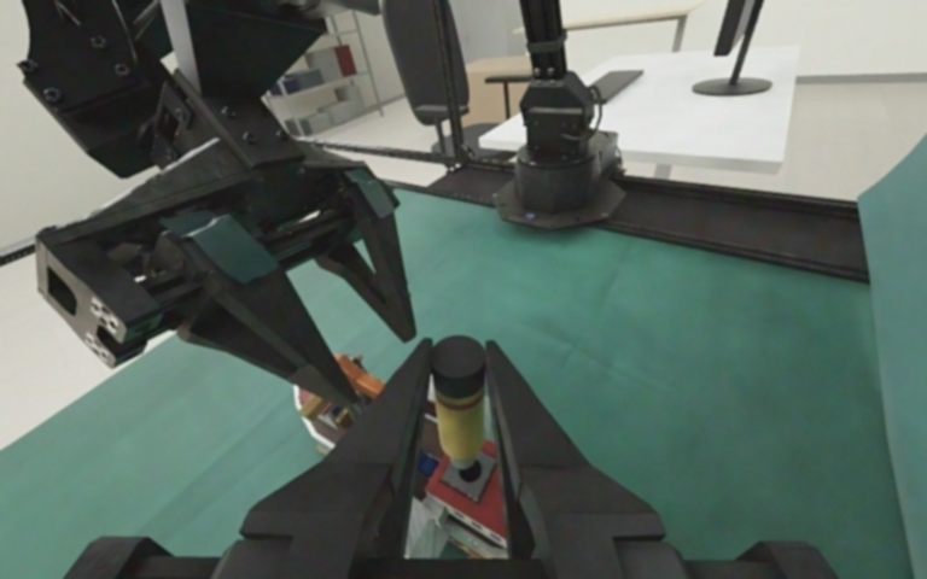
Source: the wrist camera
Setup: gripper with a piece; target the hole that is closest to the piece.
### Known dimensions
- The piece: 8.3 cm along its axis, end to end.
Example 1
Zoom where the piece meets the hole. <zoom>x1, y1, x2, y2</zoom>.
<zoom>380, 350, 550, 520</zoom>
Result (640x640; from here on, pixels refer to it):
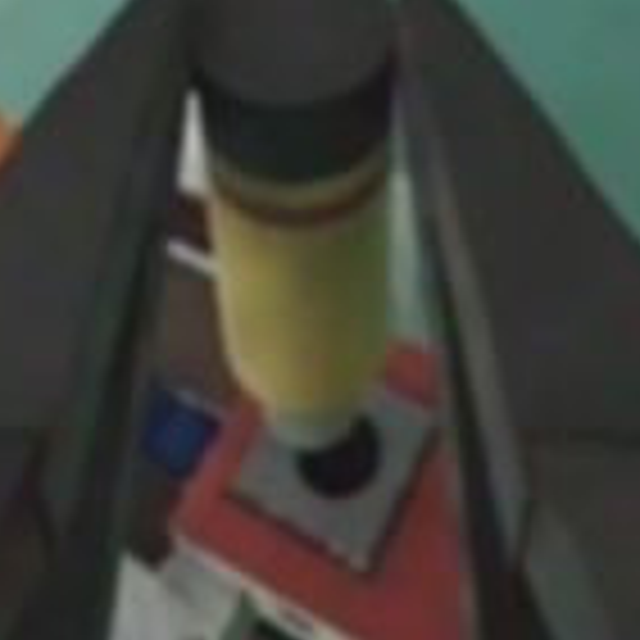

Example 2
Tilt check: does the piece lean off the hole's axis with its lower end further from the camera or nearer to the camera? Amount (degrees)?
1° nearer

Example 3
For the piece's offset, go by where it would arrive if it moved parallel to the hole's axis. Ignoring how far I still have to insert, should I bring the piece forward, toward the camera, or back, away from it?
I should bring it back.

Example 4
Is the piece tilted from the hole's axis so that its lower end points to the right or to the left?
Left

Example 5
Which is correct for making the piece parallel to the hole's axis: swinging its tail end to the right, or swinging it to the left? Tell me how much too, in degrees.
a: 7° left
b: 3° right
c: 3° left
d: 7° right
a

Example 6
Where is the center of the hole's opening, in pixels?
[338, 450]

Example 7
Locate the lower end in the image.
[312, 407]

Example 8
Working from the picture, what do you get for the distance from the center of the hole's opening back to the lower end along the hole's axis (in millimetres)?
32.8

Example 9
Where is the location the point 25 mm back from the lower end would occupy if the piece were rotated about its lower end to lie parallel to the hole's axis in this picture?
[285, 325]

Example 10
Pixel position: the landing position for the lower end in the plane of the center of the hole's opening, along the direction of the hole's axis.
[341, 496]
